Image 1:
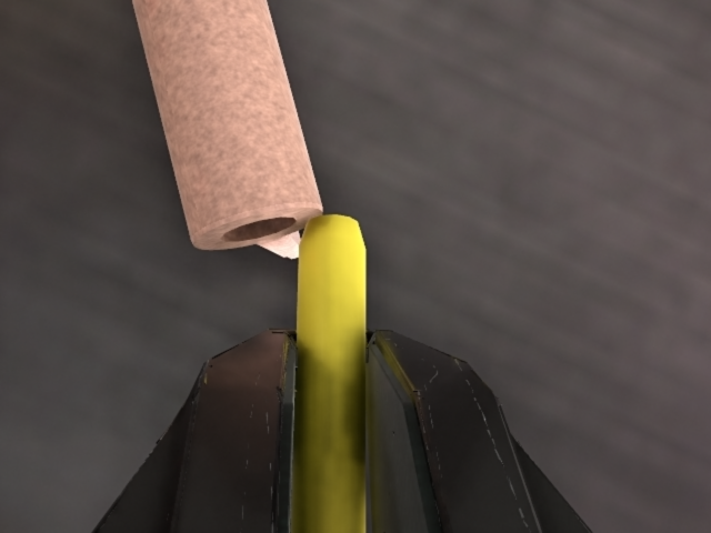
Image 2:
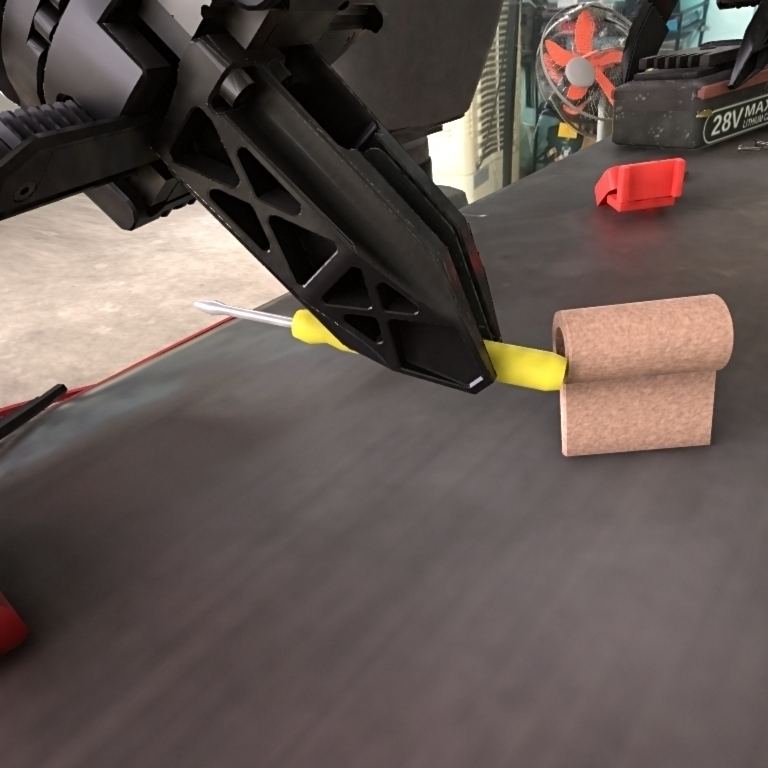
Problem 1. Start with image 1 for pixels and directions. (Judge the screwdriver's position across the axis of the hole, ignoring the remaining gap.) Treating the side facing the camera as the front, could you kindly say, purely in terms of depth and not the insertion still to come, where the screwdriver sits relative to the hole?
Behind it
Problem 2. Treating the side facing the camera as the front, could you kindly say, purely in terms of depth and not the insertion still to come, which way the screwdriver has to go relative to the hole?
Toward the front
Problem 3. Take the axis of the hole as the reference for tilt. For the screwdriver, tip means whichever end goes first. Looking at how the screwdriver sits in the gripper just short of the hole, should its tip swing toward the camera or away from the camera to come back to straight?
Its tip should swing 11.7° toward the camera.
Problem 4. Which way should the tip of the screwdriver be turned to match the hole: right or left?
Left
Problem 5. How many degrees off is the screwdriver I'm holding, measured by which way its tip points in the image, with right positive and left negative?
15.3°
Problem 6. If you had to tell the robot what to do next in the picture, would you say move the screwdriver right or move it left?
I'd say move it left.
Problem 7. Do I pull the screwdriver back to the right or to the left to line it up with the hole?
left
